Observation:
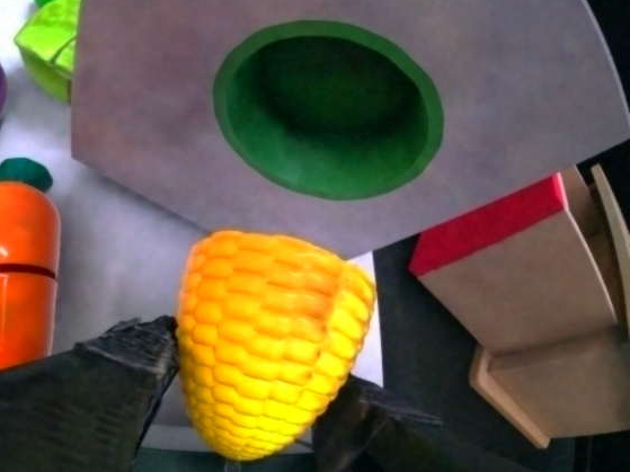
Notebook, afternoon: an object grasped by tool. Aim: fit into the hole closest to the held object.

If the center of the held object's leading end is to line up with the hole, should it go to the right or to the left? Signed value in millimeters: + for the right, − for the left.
0.3
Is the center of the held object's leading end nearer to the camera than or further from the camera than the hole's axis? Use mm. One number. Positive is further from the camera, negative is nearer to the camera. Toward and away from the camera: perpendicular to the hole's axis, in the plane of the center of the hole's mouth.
22.2
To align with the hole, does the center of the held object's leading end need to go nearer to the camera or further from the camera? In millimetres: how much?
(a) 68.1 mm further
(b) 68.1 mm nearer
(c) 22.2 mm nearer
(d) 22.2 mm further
c
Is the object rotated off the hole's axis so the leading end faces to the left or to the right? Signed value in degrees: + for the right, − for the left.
-0.6
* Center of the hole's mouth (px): [324, 125]
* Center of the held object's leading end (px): [281, 281]
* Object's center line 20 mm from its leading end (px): [257, 371]
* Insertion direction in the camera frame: [0.26, -0.85, 0.45]
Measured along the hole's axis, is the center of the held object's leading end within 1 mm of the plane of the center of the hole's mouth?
No
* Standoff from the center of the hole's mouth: 25.9 mm
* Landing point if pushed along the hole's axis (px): [306, 190]
